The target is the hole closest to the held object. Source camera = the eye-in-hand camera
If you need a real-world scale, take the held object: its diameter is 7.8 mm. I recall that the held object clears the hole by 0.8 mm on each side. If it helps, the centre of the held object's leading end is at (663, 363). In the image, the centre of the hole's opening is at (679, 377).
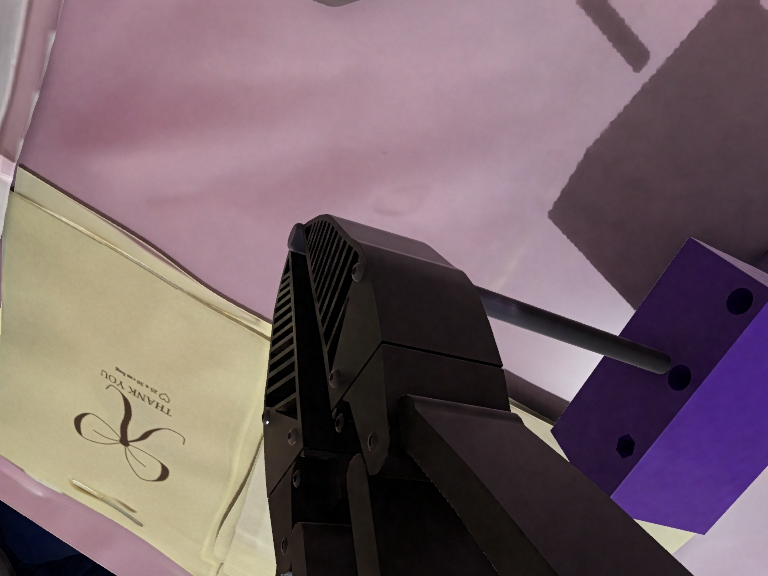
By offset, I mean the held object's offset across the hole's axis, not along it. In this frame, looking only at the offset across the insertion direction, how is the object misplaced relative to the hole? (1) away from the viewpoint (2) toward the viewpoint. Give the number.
1

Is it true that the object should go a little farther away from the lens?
No

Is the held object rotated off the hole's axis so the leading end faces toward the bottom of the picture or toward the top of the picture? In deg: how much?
Up, 1 deg

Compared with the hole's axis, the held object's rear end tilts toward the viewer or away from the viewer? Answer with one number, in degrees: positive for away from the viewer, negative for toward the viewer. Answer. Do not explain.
0

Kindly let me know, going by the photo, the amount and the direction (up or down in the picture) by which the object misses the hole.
Up, 2.7 mm

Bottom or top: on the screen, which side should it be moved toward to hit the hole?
bottom
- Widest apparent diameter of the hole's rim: 27 px
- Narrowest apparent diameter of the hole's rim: 22 px
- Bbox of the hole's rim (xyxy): [668, 364, 690, 390]
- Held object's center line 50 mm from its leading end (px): (553, 325)
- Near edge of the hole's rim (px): (690, 381)
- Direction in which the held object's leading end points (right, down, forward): [0.88, 0.29, 0.37]
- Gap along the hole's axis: 5.8 mm
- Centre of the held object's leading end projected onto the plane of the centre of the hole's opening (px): (674, 367)
